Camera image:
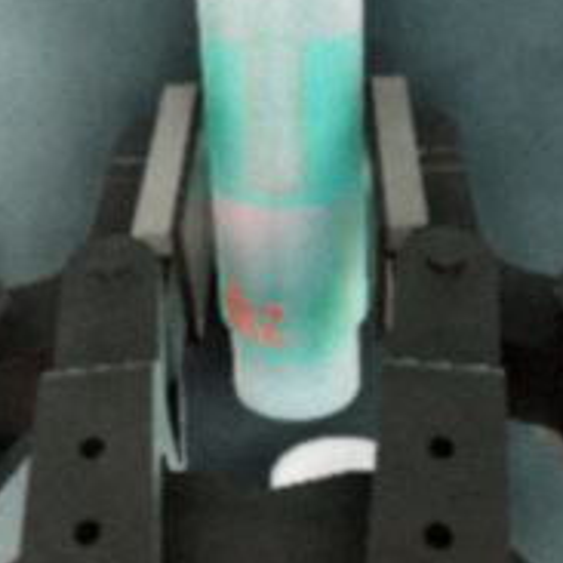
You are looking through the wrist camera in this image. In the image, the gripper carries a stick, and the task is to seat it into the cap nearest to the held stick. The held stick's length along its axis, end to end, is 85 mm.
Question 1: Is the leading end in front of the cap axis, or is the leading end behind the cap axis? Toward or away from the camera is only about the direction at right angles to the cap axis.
Behind
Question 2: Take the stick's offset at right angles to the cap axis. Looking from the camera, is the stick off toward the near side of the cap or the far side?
Far side
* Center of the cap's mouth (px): [339, 476]
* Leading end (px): [297, 385]
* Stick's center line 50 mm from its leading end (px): [284, 109]
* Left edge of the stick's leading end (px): [236, 386]
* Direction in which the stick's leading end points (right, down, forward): [0.06, 0.94, 0.35]
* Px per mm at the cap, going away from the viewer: 3.5
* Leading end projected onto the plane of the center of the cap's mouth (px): [302, 470]
